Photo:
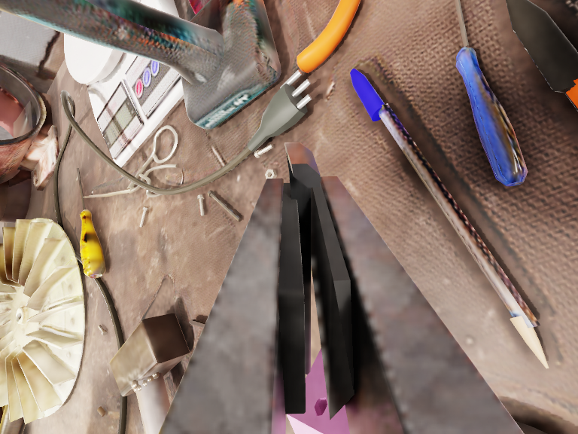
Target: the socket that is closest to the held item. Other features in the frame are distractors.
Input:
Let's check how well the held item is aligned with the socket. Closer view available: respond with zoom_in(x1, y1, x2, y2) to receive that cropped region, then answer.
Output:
zoom_in(230, 294, 370, 434)
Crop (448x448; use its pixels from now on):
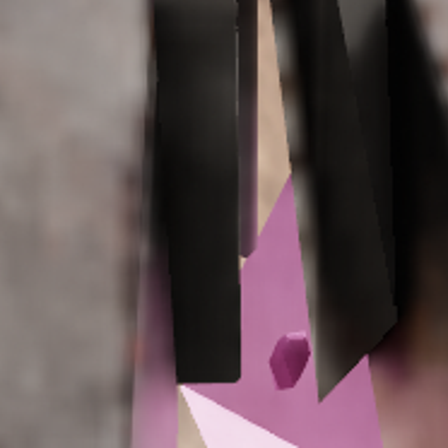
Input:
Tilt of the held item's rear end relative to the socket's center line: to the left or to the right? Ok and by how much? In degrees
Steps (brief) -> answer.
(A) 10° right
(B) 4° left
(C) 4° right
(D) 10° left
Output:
Leading end at (250, 250)
20 mm back along its center line: (242, 99)
If it were straight, that would be at (202, 106)
The difference has a component of 40.7 px to the right
At about 12.07 px/mm, that's 40.7 / 12.07 = 3.4 mm
Its rear end leans asin(3.4 / 20) = 10° that way, so its leading end points to the left
Final answer: A
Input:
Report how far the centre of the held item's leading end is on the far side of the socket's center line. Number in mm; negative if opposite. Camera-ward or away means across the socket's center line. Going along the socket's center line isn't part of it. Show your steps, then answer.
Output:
Leading end at (250, 250), socket at (288, 359)
Gap along the axis ≈ 17.6 mm
Pushed straight in, it lands at (284, 353)
Its miss has a component of 7.0 px further from the camera
Scale that way ≈ 10.23 px/mm
Offset = 7.0 / 10.23 = 0.7 mm
Final answer: 0.7
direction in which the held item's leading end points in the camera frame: [0.06, 0.88, 0.47]
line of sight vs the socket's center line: 29°
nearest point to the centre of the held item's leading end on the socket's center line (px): (254, 256)
